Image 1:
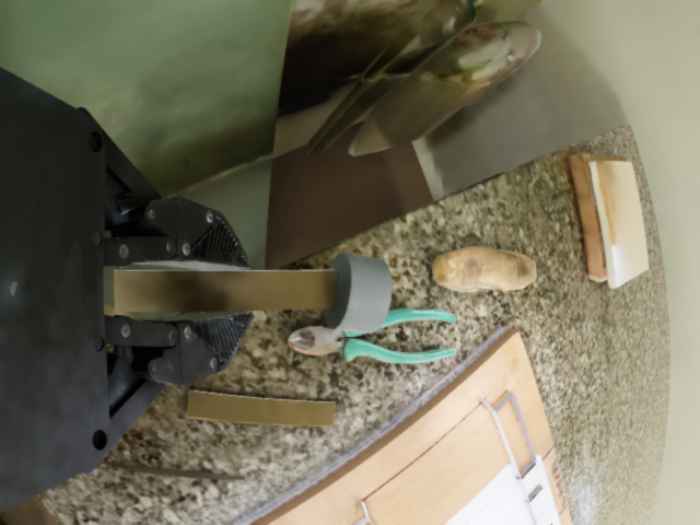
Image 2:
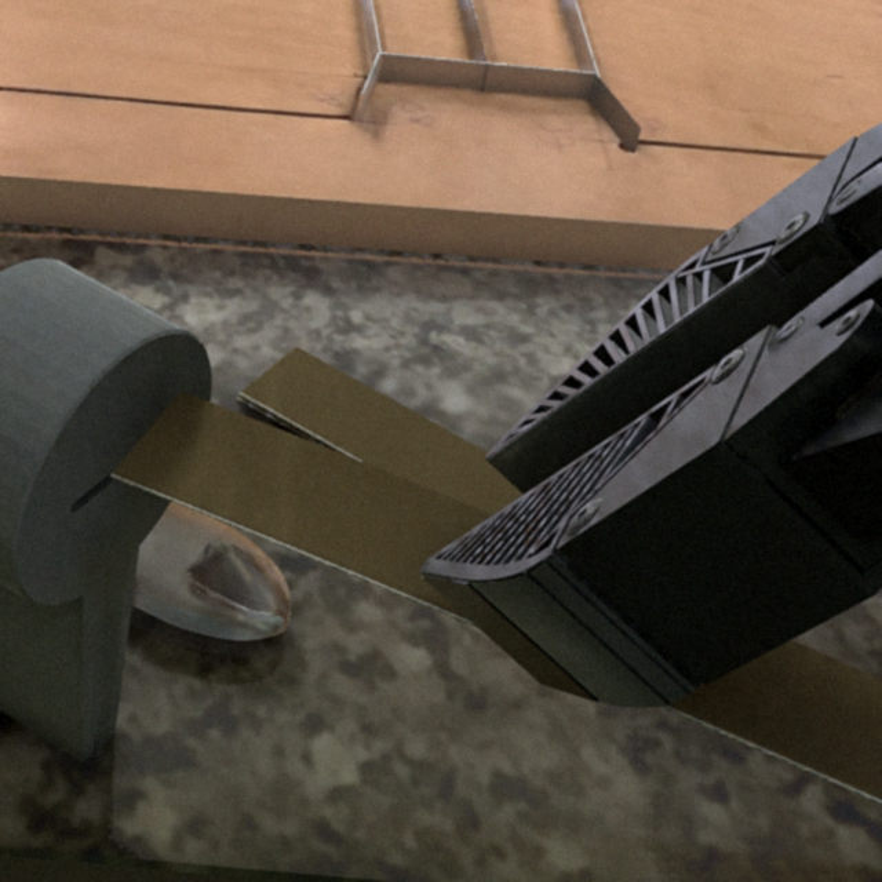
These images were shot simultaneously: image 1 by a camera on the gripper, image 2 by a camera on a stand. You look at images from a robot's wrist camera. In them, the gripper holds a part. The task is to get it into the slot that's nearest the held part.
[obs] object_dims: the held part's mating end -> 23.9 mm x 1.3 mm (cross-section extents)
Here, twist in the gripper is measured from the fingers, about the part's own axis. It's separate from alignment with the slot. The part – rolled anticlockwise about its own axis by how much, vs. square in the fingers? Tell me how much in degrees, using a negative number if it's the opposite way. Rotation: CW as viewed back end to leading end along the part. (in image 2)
-1
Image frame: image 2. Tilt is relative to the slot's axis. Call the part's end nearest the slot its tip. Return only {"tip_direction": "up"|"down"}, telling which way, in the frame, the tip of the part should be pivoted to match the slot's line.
{"tip_direction": "up"}
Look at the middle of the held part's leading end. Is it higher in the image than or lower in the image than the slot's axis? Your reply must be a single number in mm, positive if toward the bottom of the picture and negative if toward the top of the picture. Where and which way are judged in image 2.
-7.7
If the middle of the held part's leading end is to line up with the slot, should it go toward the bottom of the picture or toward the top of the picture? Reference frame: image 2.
Down
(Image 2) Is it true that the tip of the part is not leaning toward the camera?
No
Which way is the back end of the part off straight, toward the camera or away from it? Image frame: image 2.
Away from the camera, by 6°.
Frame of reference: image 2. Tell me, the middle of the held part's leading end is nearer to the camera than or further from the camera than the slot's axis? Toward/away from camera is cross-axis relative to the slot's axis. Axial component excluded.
Nearer
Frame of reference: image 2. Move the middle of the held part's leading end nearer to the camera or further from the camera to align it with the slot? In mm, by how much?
10.1 mm further
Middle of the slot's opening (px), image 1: (335,290)
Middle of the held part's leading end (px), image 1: (334,288)
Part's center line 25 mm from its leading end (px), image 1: (296,289)
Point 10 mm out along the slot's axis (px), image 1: (321,288)
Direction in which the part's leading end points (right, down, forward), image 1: [0.93, 0.00, 0.37]
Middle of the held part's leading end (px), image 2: (147,432)
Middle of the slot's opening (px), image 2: (119,470)
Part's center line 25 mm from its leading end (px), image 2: (284,490)
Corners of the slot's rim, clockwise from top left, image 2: (71,504), (166,426), (165,437), (71,515)
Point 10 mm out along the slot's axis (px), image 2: (166,498)
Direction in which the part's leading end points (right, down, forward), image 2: [-0.91, -0.37, 0.18]
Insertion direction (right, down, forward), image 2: [-0.84, -0.46, 0.29]
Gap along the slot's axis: 5.5 mm
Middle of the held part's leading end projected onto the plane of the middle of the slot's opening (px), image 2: (120,417)
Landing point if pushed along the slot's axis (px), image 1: (342,289)
